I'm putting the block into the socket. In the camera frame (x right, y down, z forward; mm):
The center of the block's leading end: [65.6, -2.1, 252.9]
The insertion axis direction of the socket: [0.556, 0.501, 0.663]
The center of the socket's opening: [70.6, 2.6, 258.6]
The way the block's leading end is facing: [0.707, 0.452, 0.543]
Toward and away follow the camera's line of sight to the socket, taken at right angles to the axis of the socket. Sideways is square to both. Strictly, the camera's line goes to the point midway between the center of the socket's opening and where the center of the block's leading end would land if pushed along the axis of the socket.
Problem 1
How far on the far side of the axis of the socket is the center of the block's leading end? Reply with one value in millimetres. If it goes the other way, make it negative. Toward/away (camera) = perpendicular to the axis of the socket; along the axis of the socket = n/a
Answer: +0.3

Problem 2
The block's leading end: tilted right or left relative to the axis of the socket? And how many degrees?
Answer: Right, 9.9 degrees

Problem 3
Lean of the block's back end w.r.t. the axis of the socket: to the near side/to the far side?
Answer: Far side
